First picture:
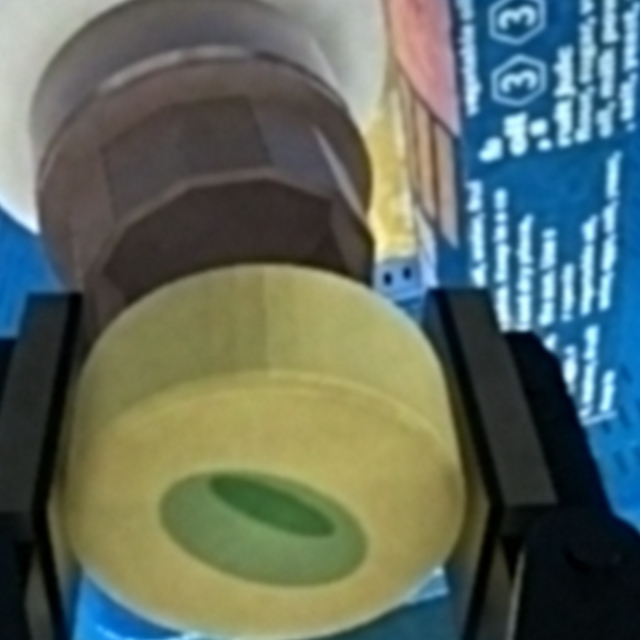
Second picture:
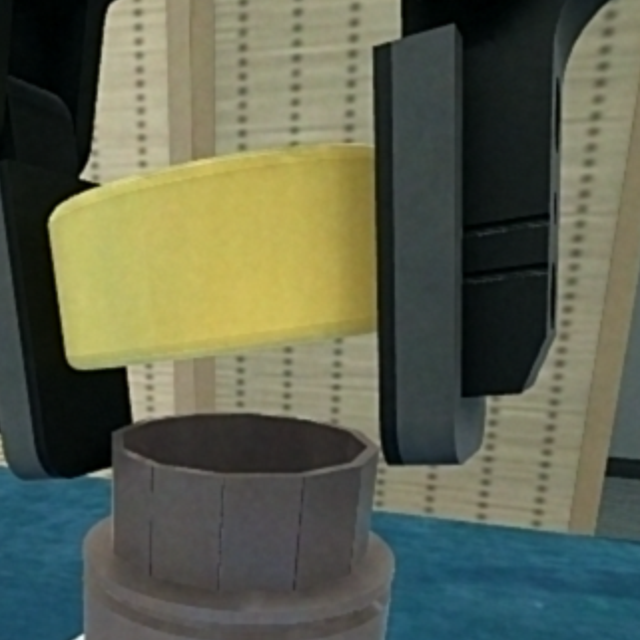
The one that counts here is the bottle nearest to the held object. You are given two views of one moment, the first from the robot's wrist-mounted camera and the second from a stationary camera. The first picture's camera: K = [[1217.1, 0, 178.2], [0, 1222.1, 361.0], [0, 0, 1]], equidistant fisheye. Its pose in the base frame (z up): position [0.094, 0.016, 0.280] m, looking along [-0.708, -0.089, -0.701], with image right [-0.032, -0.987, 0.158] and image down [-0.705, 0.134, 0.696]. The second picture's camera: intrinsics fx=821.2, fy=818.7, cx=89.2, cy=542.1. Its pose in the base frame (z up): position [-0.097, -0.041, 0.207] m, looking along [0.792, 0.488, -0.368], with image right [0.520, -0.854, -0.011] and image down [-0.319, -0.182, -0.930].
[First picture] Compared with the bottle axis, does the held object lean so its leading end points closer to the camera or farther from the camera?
Farther
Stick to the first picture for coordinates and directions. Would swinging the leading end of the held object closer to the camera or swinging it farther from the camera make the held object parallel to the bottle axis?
Closer
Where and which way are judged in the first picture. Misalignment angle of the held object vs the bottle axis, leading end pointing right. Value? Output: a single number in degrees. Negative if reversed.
9
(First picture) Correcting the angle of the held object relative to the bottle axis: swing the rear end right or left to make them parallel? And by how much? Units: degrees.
Right, 9°
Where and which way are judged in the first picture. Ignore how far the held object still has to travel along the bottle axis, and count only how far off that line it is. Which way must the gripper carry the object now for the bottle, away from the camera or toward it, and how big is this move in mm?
Toward the camera, 6 mm.
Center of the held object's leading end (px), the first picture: (260, 405)
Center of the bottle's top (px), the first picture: (232, 291)
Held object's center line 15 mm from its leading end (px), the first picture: (264, 509)
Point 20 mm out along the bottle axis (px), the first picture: (269, 421)
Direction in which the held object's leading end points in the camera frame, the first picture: [0.02, -0.67, 0.75]
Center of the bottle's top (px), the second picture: (240, 439)
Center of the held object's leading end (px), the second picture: (234, 348)
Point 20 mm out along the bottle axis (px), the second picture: (250, 280)
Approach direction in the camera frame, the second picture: [0.01, 0.93, 0.37]
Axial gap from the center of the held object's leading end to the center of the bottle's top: 13 mm
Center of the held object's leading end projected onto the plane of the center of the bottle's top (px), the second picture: (229, 450)
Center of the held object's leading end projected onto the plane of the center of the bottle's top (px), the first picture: (238, 327)
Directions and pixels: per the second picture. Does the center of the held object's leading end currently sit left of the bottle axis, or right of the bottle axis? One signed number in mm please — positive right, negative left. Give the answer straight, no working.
-1
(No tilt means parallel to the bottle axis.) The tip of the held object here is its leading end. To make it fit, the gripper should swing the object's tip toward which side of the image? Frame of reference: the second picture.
Left
